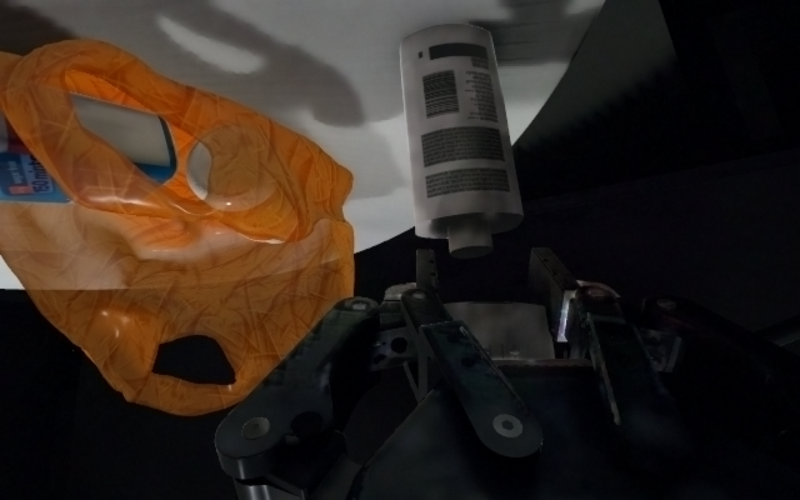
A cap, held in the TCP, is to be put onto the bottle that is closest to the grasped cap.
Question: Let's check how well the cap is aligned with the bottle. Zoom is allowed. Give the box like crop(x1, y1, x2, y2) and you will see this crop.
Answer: crop(400, 200, 560, 360)
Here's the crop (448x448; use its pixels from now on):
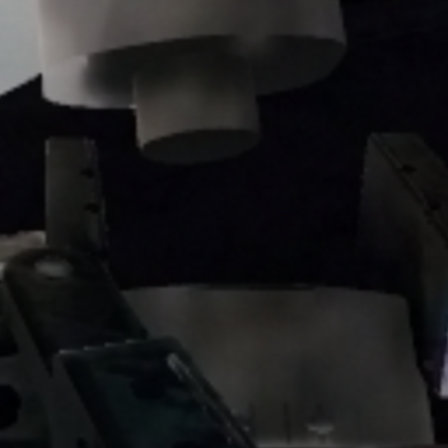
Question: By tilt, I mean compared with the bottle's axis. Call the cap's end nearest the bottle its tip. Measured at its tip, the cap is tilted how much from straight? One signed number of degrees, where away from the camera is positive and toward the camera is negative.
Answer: +9°
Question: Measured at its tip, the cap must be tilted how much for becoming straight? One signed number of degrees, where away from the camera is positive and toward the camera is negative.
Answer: -9°
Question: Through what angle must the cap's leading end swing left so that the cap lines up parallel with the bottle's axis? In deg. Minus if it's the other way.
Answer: 3
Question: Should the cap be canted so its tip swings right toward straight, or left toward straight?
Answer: Left
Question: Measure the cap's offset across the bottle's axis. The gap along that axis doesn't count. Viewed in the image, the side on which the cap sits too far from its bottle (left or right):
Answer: Right
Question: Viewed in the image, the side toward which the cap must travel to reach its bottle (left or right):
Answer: Left
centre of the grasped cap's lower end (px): [241, 314]
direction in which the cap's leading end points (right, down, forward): [0.02, -0.91, 0.42]
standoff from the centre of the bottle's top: 25 mm
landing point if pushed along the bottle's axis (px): [218, 144]
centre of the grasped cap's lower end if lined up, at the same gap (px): [222, 316]
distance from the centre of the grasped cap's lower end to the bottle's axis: 3 mm
